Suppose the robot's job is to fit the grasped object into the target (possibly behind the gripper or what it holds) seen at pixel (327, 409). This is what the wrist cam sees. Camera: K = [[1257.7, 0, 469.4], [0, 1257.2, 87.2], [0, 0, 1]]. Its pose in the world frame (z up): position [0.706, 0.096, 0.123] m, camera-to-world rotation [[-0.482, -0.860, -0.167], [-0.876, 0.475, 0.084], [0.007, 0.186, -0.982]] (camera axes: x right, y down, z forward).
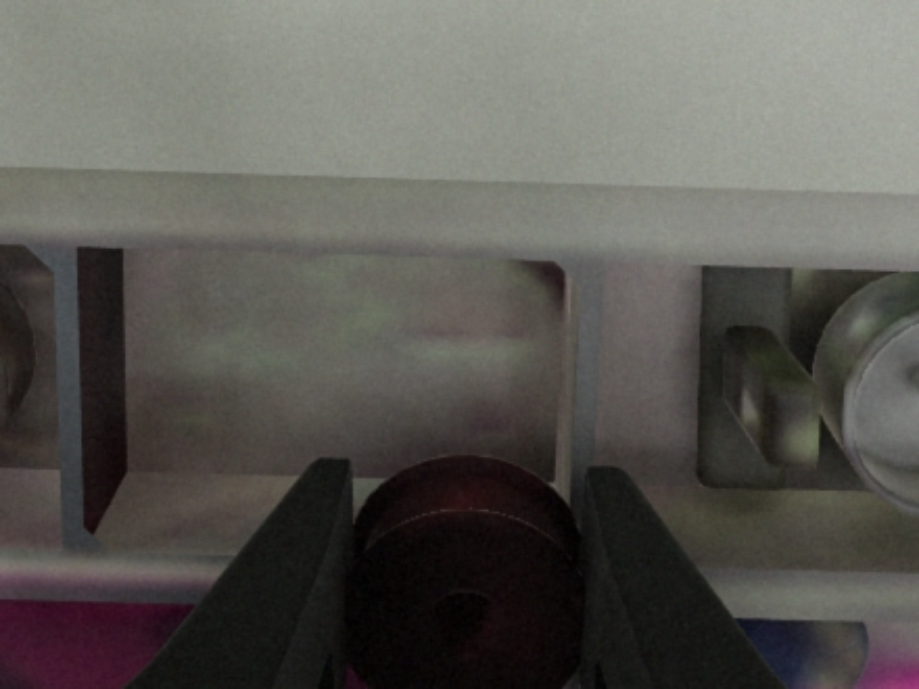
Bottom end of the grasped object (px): [465, 555]
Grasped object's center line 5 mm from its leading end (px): [464, 594]
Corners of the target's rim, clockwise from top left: [75, 245], [583, 260], [567, 565], [83, 552]
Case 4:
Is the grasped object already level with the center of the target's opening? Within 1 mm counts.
No
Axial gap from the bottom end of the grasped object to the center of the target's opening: 4.4 mm
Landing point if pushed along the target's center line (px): [465, 529]
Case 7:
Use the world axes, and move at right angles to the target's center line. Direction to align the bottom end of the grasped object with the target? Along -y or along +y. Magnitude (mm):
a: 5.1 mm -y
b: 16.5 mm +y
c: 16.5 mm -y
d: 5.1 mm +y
d
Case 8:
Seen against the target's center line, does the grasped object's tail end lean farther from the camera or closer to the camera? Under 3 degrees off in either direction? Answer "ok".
Farther
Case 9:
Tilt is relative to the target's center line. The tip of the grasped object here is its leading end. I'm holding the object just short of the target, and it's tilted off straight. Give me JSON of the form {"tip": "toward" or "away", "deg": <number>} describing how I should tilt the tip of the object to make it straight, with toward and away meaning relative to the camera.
{"tip": "away", "deg": 6}
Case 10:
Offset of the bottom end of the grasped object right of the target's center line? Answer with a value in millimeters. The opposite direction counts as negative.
13.4
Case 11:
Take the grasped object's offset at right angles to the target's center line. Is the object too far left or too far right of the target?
right
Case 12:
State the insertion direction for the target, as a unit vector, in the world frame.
[0.00, 0.00, -1.00]
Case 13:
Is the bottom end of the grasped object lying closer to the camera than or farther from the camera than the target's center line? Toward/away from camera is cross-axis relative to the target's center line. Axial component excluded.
Farther
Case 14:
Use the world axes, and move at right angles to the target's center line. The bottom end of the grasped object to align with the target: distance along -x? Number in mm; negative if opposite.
-16.1
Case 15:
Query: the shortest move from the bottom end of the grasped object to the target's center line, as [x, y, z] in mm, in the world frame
[16.1, 5.1, 0.0]
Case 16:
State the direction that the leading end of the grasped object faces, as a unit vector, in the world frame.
[0.09, -0.06, -0.99]
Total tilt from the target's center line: 6 degrees
